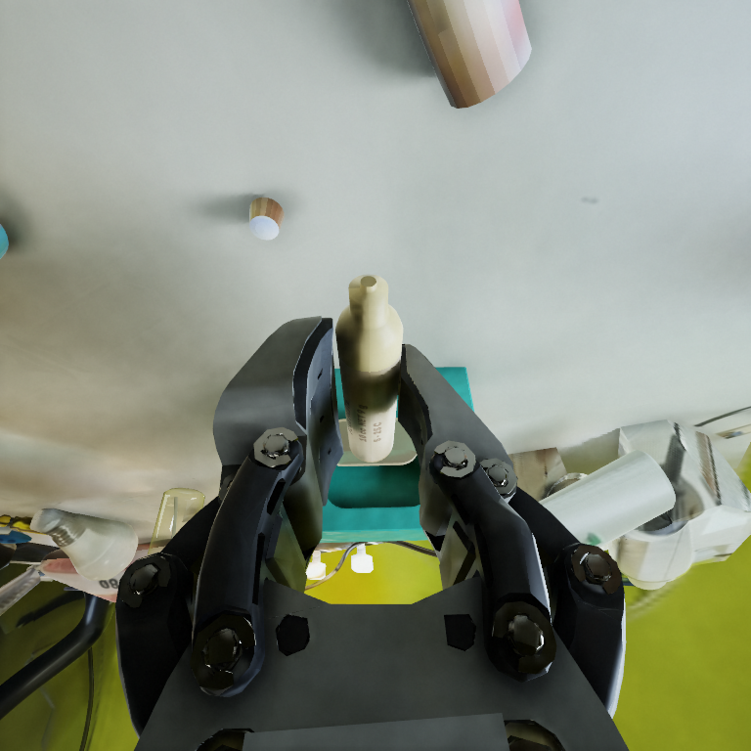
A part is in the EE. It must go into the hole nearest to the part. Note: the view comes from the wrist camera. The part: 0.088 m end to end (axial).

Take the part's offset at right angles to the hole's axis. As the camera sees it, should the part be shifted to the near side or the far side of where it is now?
the near side
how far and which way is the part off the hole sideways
3 mm left
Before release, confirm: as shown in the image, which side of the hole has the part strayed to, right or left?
Left
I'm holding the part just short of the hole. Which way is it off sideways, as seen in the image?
Left.
